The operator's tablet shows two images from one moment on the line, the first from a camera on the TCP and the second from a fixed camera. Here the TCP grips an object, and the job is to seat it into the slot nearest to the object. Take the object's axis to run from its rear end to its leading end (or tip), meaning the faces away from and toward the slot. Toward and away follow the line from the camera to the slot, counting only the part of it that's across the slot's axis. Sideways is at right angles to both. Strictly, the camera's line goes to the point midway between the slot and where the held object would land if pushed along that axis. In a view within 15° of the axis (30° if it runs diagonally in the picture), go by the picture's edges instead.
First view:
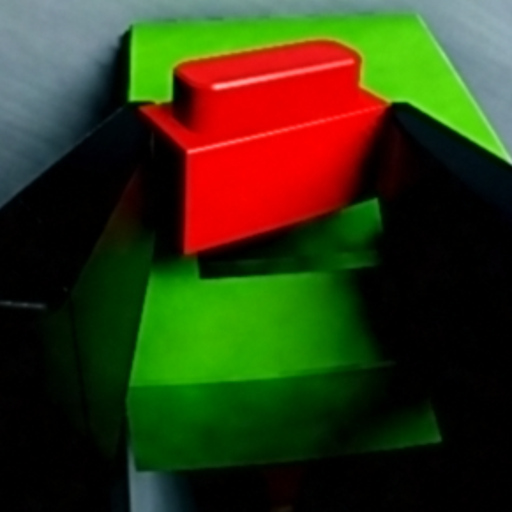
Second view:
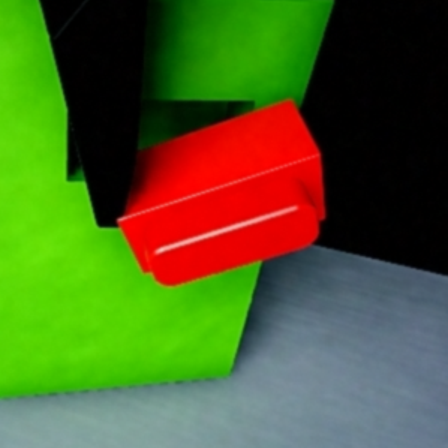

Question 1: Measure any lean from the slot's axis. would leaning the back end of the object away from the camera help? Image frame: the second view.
no
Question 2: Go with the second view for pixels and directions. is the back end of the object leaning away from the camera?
yes
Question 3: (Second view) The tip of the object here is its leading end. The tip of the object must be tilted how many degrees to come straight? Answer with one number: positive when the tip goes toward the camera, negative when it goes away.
-6.9°
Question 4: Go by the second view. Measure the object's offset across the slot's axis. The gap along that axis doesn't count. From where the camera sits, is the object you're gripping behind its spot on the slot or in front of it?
Behind
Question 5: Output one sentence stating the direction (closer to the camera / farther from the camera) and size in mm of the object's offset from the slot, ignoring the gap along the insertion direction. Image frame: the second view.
The object is 4.8 mm farther from the camera.
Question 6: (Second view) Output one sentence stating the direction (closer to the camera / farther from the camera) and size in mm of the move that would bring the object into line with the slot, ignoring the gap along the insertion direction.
Move it 4.8 mm closer to the camera.
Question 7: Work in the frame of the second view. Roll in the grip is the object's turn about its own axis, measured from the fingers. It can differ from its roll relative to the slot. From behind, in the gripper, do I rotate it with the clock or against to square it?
with
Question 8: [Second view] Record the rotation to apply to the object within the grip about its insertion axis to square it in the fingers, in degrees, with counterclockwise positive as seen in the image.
-27.8°
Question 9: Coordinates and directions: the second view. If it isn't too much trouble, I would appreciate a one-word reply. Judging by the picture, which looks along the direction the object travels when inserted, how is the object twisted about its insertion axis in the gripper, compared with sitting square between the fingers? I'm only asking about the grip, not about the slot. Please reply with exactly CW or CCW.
CCW
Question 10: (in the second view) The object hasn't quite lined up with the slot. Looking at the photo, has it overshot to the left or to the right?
It has overshot to the right.
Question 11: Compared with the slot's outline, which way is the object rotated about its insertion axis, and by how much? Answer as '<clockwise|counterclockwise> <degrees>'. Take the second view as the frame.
counterclockwise 24.2
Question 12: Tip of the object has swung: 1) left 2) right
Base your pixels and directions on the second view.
2
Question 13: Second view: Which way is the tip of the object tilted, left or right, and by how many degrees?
Right, 7.2 degrees
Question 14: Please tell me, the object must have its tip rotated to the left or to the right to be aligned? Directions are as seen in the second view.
To the left.
